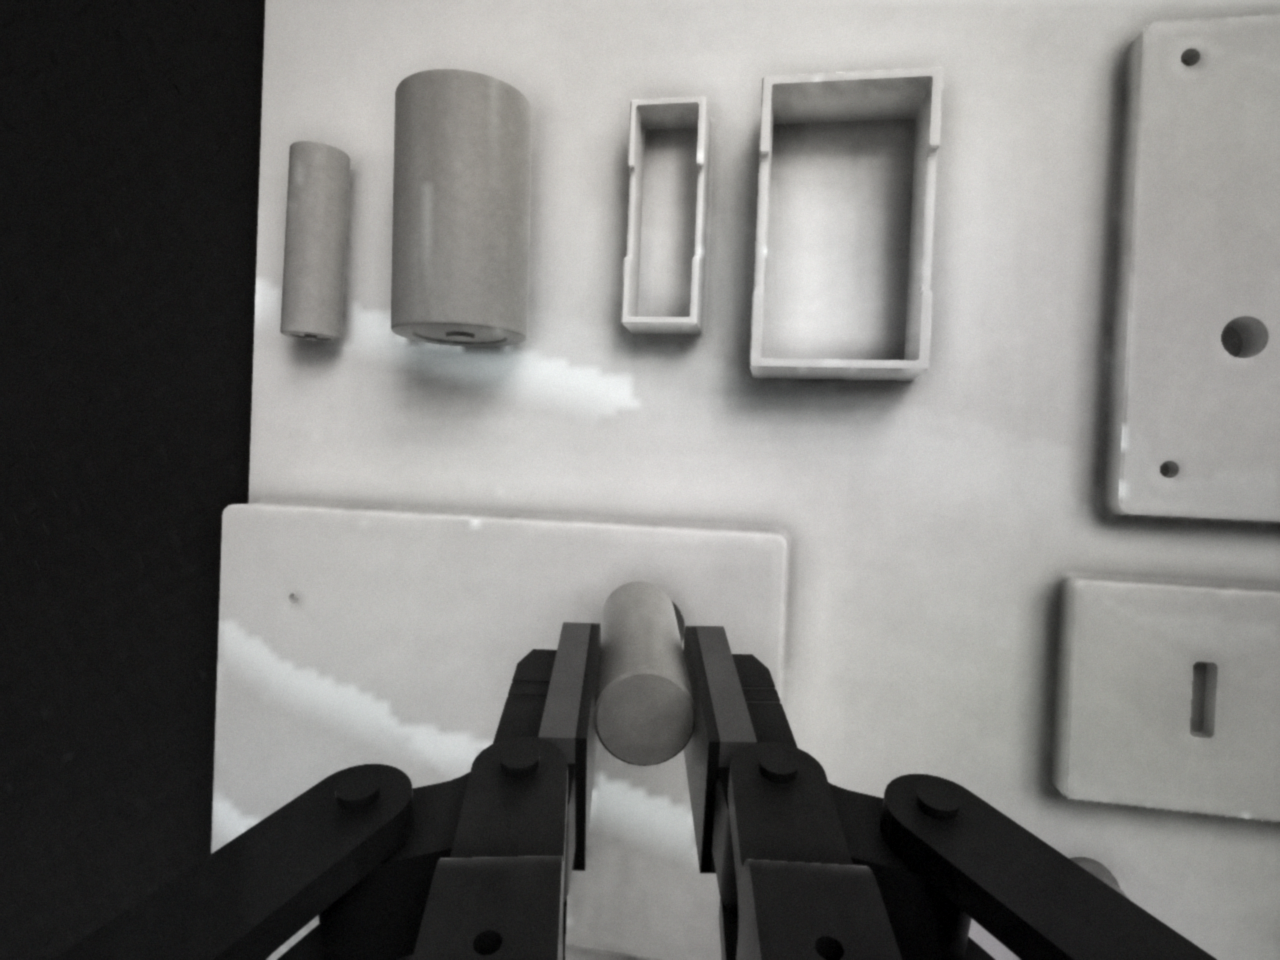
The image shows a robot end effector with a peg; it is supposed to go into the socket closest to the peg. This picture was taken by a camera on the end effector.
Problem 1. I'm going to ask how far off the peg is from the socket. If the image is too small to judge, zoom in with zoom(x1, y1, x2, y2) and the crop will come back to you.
zoom(490, 470, 740, 720)
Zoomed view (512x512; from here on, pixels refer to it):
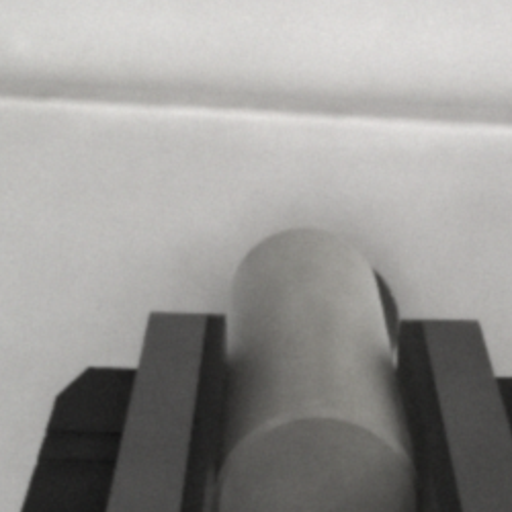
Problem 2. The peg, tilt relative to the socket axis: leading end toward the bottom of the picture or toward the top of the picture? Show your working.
Leading end at [303, 298]
30 mm back along its center line: [311, 409]
If it were straight, that would be at [241, 361]
The difference has a component of 47.1 px toward the bottom of the picture
At about 11.21 px/mm, that's 47.1 / 11.21 = 4.2 mm
Its tail end leans asin(4.2 / 30) = 8° that way, so its leading end points toward the top of the picture
Answer: Up
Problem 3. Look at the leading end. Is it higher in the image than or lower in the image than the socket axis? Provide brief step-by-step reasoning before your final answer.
Leading end at [303, 298], socket at [327, 323]
Gap along the axis ≈ 15.7 mm
Pushed straight in, it lands at [328, 274]
Its miss has a component of 48.9 px toward the top of the picture
Scale that way ≈ 8.44 px/mm
Offset = 48.9 / 8.44 = 5.8 mm
Answer: Higher
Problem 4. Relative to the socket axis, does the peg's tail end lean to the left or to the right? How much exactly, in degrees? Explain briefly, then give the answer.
Leading end at [303, 298]
30 mm back along its center line: [311, 409]
If it were straight, that would be at [241, 361]
The difference has a component of 67.4 px to the right
At about 11.02 px/mm, that's 67.4 / 11.02 = 6.1 mm
Its tail end leans asin(6.1 / 30) = 12° that way, so its leading end points to the left
Answer: 12° right
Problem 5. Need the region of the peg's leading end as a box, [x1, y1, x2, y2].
[229, 226, 377, 369]
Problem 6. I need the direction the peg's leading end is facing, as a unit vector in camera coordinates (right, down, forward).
[-0.02, -0.15, 0.99]
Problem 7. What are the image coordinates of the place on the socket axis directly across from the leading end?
[302, 352]
